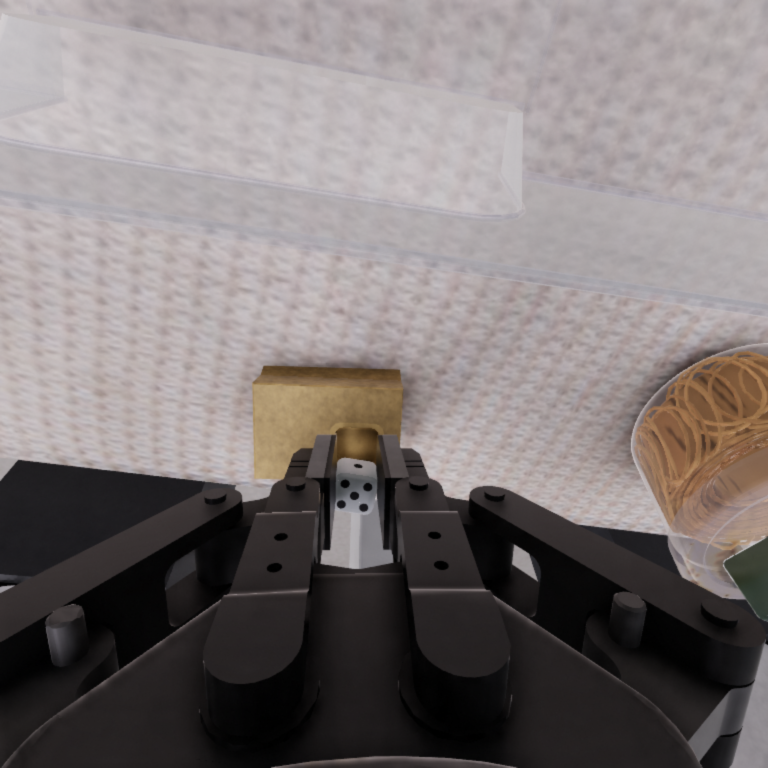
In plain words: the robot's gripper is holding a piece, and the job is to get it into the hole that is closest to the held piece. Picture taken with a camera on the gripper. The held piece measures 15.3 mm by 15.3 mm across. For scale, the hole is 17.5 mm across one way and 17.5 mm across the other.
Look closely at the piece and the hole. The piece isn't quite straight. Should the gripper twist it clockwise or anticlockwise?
anticlockwise

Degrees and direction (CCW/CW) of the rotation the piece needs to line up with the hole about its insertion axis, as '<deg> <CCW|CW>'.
8 CCW

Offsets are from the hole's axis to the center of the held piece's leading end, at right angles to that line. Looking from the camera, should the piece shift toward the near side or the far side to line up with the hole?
Near side

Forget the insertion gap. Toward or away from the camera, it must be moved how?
Toward the camera

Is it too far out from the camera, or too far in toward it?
Too far out from the camera, 6 mm.

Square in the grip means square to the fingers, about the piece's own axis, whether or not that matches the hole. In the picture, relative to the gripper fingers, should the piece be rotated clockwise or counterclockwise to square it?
It should be rotated counterclockwise.

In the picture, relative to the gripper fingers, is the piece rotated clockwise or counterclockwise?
It's rotated clockwise.

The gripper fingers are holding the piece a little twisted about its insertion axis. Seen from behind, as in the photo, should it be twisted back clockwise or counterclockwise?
Counterclockwise
